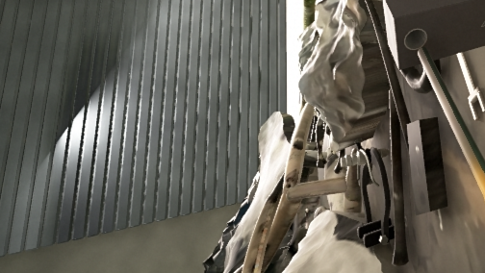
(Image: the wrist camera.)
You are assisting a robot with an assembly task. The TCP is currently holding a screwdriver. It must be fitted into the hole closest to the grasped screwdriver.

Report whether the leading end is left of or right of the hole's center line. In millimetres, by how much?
right, 0.1 mm
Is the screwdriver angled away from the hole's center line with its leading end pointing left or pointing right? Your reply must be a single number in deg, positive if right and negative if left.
-0.3
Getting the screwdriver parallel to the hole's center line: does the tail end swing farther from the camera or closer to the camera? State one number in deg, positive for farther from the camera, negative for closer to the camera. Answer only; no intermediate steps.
-0.1
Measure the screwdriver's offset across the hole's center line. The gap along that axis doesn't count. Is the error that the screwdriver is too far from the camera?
Yes
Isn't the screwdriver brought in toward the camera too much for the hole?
No
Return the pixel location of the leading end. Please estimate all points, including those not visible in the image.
(422, 51)
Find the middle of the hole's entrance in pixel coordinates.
(415, 39)
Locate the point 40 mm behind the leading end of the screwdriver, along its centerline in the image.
(469, 141)
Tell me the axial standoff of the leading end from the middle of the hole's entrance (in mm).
2.5 mm
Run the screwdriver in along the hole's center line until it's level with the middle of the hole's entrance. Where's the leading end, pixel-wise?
(420, 47)
